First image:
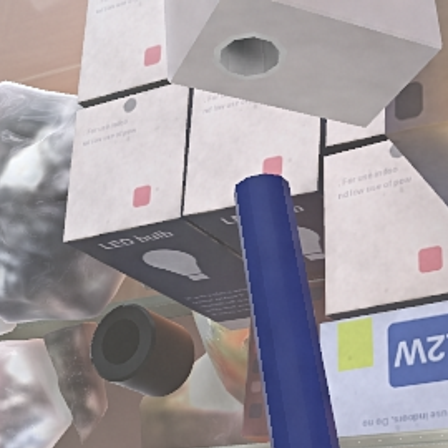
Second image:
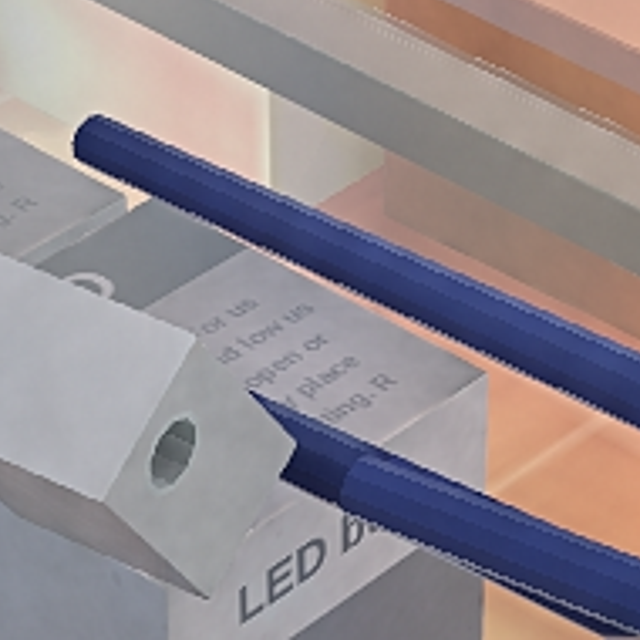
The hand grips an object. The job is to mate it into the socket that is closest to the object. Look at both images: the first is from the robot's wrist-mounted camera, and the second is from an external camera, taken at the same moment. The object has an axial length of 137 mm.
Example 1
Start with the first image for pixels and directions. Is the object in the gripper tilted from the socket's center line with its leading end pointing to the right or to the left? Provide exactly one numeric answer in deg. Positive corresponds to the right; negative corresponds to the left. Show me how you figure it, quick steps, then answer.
Leading end at (261, 188)
30 mm back along its center line: (295, 388)
If it were straight, that would be at (278, 390)
The difference has a component of 17.2 px to the right
At about 7.67 px/mm, that's 17.2 / 7.67 = 2.2 mm
Its tail end leans asin(2.2 / 30) = 4° that way, so its leading end points to the left
Answer: -4
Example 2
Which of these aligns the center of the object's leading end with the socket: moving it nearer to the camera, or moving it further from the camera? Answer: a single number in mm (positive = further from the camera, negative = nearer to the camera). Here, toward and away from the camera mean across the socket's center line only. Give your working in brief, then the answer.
The first image: leading end at (261, 188), socket at (249, 57)
The second image: leading end at (356, 485), socket at (172, 453)
Let g be the gap along the axis, d the offset away from the first image's camera, and s the offset to the right in the first image
s ≈ 0.1 mm
In the first image it looks 17.7 mm out along the axis: 0.8 g + 0.6 d = 17.7
In the second image it looks -5.3 mm across the axis (down is positive): 0.96 d - 0.28 s = -5.3
Solving: g = 26.2 mm, d = -5.5 mm
Answer: 5.5
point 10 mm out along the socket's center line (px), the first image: (254, 112)
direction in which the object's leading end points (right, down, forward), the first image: [-0.17, -0.93, 0.33]
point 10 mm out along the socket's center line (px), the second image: (237, 481)
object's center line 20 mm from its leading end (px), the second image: (496, 540)
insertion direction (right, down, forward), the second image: [-0.88, -0.31, 0.37]
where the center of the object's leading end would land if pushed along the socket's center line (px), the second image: (185, 412)
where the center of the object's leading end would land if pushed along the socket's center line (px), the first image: (248, 34)
